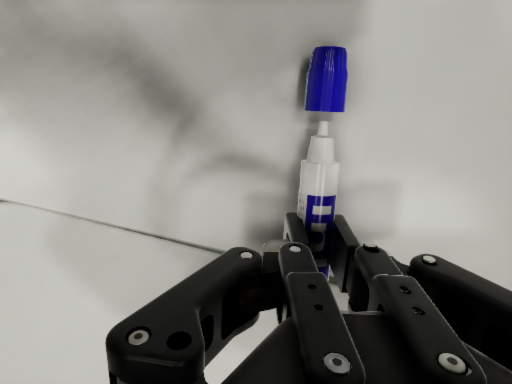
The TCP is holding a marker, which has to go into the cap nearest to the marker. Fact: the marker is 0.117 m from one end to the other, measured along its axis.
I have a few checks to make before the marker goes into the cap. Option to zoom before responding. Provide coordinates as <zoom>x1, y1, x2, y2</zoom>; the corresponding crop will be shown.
<zoom>290, 80, 400, 190</zoom>
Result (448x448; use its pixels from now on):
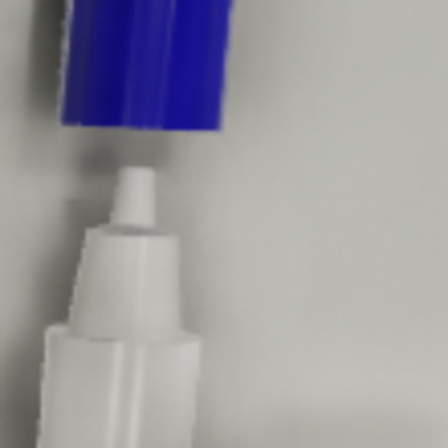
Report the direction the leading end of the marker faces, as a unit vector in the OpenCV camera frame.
[0.04, -0.97, -0.22]
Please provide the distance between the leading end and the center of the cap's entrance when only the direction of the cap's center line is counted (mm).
4.4 mm
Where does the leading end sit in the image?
(137, 168)
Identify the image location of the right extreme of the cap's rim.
(206, 131)
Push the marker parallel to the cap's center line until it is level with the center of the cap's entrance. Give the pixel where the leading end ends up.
(141, 128)
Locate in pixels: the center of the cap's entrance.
(138, 128)
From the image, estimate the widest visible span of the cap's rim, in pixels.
135 px
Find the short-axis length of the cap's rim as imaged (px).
1 px
